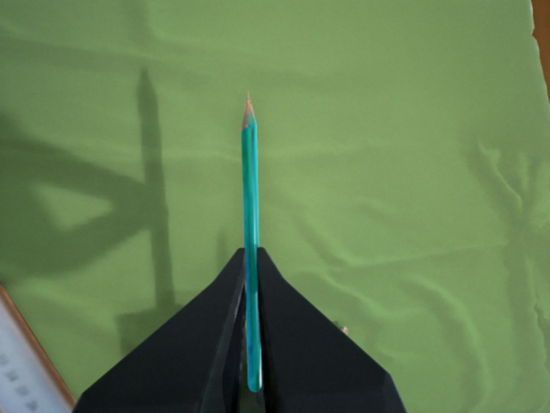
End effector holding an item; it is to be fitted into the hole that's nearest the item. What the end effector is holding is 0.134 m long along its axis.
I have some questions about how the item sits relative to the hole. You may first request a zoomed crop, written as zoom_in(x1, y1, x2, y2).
zoom_in(190, 303, 300, 413)
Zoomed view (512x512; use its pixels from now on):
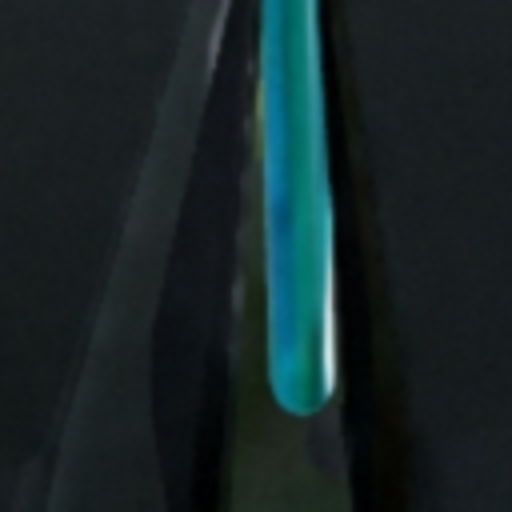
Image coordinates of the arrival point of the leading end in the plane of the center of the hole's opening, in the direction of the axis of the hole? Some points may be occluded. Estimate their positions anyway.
(305, 412)
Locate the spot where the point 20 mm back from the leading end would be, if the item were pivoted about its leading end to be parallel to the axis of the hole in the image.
(274, 208)
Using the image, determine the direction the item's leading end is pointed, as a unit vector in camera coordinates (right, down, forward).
[0.01, 0.99, 0.12]
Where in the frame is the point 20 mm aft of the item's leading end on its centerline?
(297, 206)
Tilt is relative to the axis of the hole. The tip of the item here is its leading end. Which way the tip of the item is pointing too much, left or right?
It points too much to the left.
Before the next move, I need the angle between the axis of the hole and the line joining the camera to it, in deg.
47.3°
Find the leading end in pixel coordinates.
(302, 389)
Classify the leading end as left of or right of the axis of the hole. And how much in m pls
Left, 0.0032 m
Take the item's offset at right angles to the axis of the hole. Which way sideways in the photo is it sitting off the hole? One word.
left
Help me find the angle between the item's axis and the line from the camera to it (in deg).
48.5°
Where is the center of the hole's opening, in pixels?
(342, 440)
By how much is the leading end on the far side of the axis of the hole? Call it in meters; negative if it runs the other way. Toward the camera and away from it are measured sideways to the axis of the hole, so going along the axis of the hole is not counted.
0.0045
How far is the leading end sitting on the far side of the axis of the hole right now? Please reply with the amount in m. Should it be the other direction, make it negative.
0.0045
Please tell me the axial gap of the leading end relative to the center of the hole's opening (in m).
0.0026 m
